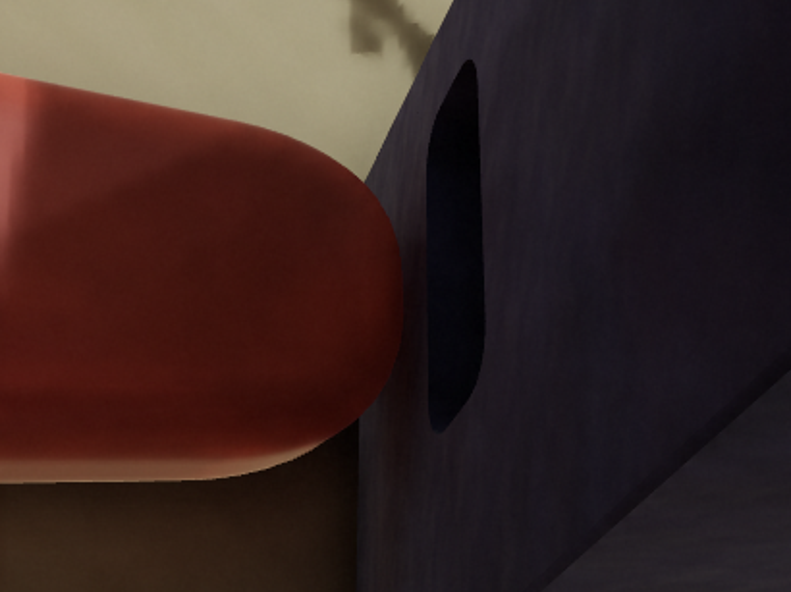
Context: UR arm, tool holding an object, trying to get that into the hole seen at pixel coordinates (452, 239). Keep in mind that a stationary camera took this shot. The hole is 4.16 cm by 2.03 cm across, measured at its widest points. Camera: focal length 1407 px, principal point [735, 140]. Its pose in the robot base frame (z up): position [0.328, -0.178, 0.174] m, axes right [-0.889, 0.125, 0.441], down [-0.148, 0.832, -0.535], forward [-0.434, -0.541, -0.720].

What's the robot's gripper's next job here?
Swing the object's tail end 12 deg away from the camera, pivoting on its leading end. Roll it 6 deg counterclockwise, as seen from its tail end. Move the object 9 mm up in the image and 20 mm towards the camera. Then guide it straight in.
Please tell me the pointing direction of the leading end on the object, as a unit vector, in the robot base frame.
[-0.98, -0.09, -0.18]
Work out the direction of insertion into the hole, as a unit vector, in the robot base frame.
[-1.00, 0.00, 0.00]
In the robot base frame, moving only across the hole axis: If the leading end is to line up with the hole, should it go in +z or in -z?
+z
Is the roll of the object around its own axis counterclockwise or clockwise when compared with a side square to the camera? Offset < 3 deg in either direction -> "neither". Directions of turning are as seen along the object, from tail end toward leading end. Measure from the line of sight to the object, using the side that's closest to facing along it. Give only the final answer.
counterclockwise
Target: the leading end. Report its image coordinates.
[378, 310]
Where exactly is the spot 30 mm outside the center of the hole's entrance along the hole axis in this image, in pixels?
[165, 205]
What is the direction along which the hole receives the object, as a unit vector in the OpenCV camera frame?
[0.89, 0.15, 0.43]
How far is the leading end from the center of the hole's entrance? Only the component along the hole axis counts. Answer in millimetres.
3 mm
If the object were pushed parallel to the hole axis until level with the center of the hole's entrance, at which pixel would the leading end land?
[400, 313]
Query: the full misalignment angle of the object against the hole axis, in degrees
12
